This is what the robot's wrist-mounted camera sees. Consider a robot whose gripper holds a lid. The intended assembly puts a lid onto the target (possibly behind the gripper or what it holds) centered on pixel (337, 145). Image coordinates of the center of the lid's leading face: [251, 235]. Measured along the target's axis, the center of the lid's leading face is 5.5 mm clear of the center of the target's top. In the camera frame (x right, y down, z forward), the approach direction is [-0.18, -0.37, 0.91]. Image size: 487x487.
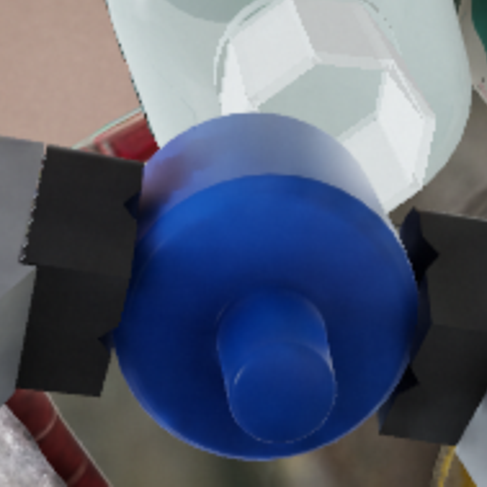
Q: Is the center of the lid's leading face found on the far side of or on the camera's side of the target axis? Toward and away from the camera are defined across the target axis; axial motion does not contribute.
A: Far side

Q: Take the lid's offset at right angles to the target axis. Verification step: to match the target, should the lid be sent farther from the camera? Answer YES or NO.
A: NO

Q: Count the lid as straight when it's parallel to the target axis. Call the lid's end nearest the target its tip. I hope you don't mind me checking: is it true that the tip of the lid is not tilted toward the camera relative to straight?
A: Yes

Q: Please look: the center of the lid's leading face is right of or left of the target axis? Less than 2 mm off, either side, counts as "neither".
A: Left

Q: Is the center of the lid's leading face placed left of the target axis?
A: Yes

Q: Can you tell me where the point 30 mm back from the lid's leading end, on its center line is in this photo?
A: [274, 354]

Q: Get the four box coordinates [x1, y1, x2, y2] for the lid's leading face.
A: [119, 110, 379, 355]

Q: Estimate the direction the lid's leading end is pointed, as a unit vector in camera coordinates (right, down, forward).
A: [-0.14, -0.23, 0.96]

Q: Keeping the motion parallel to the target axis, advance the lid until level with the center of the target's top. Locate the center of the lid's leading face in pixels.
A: [246, 212]

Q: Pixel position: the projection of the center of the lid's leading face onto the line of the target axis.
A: [345, 166]

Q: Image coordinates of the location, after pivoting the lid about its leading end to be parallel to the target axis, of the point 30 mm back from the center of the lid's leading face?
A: [286, 397]
